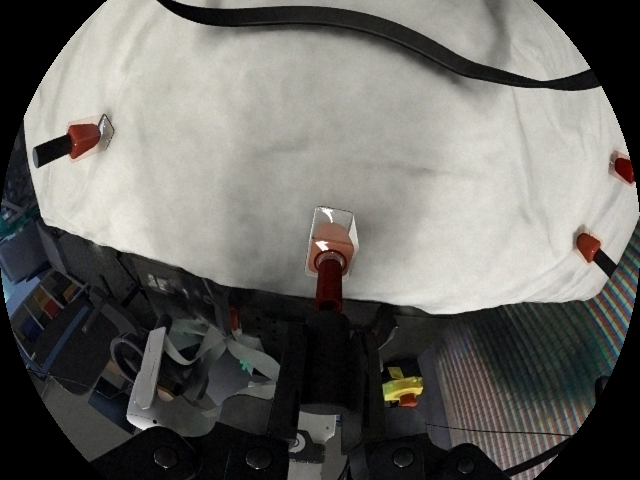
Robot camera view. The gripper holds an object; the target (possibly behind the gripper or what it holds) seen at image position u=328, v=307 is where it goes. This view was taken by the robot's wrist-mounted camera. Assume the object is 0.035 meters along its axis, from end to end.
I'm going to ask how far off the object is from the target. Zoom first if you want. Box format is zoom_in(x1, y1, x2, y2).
zoom_in(210, 200, 440, 430)
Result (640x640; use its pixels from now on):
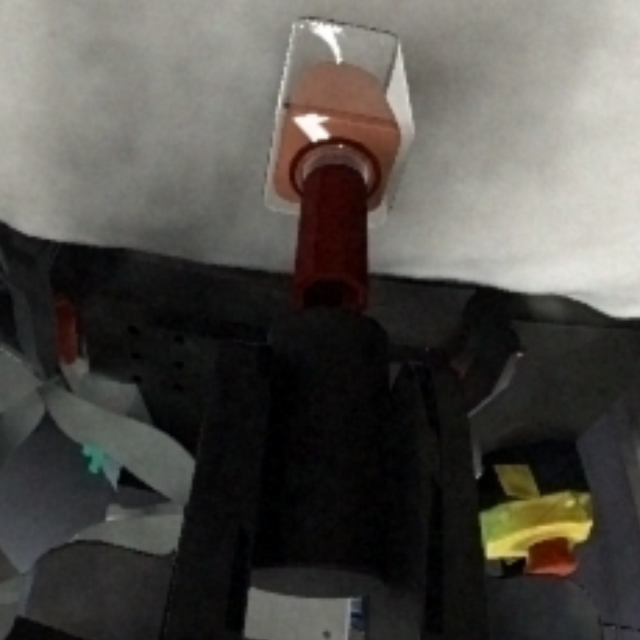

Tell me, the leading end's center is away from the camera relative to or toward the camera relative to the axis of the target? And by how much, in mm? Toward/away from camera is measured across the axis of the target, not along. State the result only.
toward, 4 mm

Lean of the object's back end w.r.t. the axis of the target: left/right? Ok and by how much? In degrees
left, 1°

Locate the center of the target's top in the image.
(330, 298)

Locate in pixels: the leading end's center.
(328, 342)

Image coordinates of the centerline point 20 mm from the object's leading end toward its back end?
(320, 471)

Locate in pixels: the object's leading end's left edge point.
(268, 338)

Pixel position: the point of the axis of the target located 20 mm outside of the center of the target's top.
(325, 406)

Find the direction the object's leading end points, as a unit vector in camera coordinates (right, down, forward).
[0.07, -0.54, 0.84]

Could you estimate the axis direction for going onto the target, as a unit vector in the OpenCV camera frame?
[0.06, -0.53, 0.85]

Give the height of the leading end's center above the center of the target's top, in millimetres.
12 mm

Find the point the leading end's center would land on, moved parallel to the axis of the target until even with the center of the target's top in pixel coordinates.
(331, 280)
